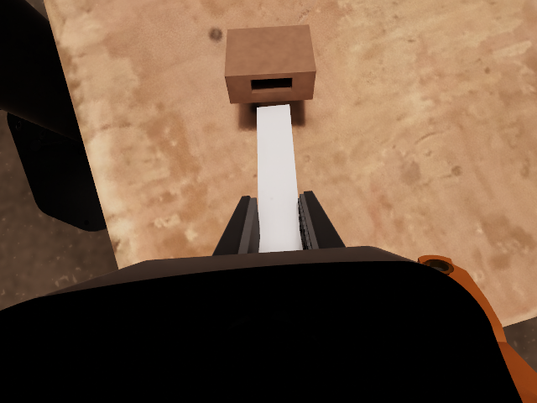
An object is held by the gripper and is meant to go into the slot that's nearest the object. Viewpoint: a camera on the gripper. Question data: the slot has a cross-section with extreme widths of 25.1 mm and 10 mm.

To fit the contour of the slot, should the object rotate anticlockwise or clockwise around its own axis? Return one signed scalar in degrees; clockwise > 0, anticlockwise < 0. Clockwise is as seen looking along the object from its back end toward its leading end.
+3
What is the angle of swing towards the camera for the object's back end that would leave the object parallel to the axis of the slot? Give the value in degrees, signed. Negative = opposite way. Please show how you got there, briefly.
If it were straight, the object would be seen about 45° from end-on
It's seen about 43° from end-on
Its back end leans 45 - 43 = 2° nearer to the camera, so its leading end points further from the camera
Final answer: -2
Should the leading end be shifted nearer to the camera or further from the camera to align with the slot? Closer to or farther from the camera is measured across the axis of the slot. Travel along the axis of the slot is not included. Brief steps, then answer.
Leading end at (273, 109), slot at (271, 85)
Gap along the axis ≈ 4.5 mm
Pushed straight in, it lands at (273, 104)
Its miss has a component of 18.8 px further from the camera
Scale that way ≈ 1.25 px/mm
Offset = 18.8 / 1.25 = 15.0 mm
Final answer: Nearer
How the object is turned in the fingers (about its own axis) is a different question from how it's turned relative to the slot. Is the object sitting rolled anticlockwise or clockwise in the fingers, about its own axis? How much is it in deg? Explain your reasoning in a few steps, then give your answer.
Across its leading end, its midline runs from (257, 111) to (289, 107)
Square in the fingers, that would run from (257, 110) to (289, 108)
So it's rolled about 1° anticlockwise
Final answer: 1° anticlockwise
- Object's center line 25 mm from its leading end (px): (275, 139)
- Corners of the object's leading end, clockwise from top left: (256, 107), (289, 104), (289, 111), (258, 114)
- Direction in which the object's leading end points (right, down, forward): [-0.03, -0.88, 0.48]
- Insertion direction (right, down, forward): [-0.03, -0.89, 0.46]
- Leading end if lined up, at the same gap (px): (271, 90)
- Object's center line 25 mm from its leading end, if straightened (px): (274, 139)
